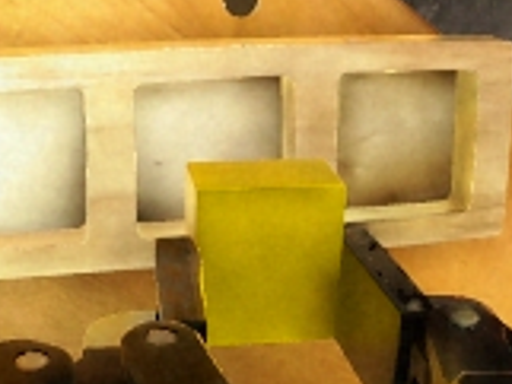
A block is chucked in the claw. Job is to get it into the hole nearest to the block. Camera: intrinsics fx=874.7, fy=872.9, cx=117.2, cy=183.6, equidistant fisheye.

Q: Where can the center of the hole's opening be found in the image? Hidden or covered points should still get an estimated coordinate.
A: (215, 157)
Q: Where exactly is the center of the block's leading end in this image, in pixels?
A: (253, 235)
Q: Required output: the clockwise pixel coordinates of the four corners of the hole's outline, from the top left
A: (131, 82), (294, 74), (293, 227), (137, 240)
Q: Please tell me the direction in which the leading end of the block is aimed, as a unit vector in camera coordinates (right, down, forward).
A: [-0.04, -0.32, 0.95]
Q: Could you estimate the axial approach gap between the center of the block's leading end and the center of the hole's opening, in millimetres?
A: 36
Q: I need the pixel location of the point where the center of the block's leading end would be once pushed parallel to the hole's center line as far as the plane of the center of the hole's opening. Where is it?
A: (214, 190)
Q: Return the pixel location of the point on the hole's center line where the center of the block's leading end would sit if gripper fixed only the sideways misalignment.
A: (256, 196)
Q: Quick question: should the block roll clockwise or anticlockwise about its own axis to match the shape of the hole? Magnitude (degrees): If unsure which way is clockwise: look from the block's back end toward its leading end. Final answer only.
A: 0.9° anticlockwise
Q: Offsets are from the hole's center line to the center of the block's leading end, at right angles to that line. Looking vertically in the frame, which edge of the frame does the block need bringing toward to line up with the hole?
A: The top edge
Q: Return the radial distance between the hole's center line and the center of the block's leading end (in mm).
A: 8
